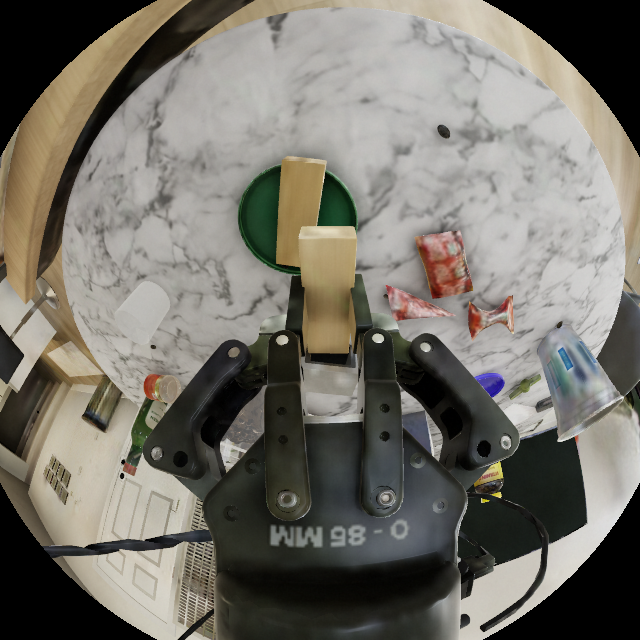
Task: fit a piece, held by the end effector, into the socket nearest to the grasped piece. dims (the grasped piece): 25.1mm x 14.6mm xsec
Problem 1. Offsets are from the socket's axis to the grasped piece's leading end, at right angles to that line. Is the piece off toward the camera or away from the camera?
away from the camera
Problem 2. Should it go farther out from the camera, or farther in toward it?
Farther in toward the camera, 2.8 mm.
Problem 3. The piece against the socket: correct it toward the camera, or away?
toward the camera
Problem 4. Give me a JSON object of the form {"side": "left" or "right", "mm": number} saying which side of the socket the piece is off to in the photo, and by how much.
{"side": "left", "mm": 2.6}
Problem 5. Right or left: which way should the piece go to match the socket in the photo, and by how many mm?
Right, 2.6 mm
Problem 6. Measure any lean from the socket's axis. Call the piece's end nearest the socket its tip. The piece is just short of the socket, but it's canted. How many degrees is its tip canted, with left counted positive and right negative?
-7°
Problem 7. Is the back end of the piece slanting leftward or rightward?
It slants leftward.
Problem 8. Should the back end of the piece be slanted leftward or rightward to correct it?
It should be slanted rightward.
